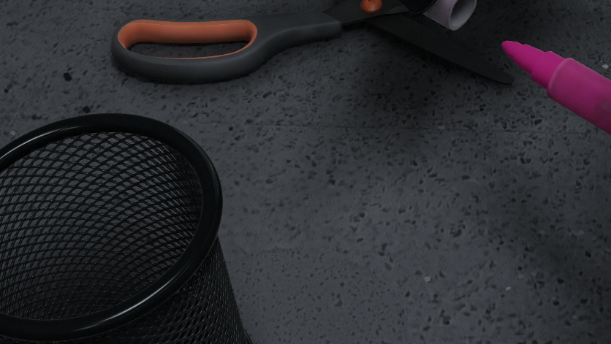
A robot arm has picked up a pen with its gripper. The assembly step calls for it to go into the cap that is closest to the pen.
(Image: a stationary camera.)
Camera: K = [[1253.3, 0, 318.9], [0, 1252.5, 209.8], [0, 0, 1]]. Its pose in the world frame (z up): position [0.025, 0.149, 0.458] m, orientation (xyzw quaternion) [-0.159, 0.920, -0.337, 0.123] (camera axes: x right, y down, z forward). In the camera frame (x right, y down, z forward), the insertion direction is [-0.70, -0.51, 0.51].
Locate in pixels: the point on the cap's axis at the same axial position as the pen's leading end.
(502, 32)
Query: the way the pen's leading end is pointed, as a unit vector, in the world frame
[0.91, -0.40, 0.05]
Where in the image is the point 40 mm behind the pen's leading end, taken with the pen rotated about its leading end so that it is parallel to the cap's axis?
(597, 97)
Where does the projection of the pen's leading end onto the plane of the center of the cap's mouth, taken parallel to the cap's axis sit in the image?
(463, 20)
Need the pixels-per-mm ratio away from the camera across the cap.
1.4
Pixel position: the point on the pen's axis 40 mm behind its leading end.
(597, 98)
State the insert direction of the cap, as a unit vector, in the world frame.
[0.92, -0.40, 0.04]
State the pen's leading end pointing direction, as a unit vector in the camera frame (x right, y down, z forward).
[-0.70, -0.52, 0.50]
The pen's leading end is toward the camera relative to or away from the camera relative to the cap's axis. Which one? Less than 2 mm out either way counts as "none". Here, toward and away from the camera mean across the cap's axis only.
away
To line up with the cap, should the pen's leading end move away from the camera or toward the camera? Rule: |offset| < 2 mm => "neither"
toward
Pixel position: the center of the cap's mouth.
(462, 10)
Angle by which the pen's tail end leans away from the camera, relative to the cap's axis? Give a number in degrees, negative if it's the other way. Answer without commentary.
1
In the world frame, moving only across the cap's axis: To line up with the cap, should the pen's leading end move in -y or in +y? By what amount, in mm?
+y, 0.5 mm
